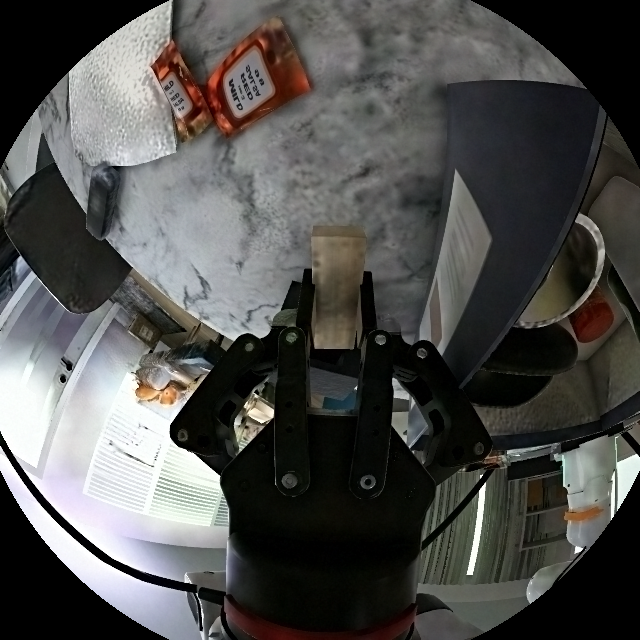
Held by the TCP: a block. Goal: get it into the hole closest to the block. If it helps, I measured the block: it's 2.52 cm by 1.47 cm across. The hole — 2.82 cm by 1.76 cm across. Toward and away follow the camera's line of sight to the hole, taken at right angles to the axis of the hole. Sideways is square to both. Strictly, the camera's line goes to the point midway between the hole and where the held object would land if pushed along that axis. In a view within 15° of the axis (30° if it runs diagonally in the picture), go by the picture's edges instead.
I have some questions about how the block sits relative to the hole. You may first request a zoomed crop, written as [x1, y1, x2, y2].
[240, 200, 500, 460]
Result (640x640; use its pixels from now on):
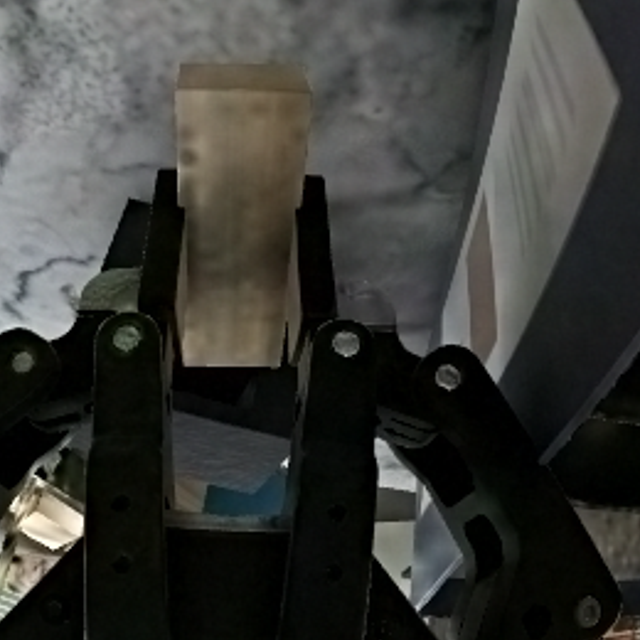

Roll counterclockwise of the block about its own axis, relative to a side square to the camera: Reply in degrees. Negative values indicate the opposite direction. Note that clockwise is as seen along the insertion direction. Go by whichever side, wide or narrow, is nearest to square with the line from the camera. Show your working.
Across its leading end, its midline runs from (184, 346) to (278, 347)
Square to the camera, that would run from (184, 344) to (278, 349)
So it's rolled about 3° counterclockwise
=> 3

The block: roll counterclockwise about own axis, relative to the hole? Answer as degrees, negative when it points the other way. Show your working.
Across its leading end, its midline runs from (184, 346) to (278, 347)
Matched to the hole, that would run from (185, 341) to (278, 352)
So it's rolled about 9° counterclockwise
=> 9

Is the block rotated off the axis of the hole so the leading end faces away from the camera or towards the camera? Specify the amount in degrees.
8° towards

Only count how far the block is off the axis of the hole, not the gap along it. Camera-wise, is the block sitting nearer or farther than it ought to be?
nearer

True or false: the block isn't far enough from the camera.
True

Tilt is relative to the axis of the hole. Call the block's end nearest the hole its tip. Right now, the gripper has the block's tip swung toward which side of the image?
Right

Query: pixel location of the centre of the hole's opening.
(212, 374)

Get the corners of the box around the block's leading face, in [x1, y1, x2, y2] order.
[183, 327, 280, 368]

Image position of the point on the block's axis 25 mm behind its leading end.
(235, 275)

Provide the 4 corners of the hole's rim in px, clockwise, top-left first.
(175, 339), (259, 361), (251, 410), (162, 386)

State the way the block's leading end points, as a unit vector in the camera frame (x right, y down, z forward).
[0.01, 0.74, 0.67]

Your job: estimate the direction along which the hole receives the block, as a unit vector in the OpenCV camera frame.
[-0.18, 0.57, 0.80]

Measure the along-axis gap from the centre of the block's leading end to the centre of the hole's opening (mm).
27.7

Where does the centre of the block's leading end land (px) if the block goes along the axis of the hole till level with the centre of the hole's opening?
(210, 392)

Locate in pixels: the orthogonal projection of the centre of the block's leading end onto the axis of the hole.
(233, 327)
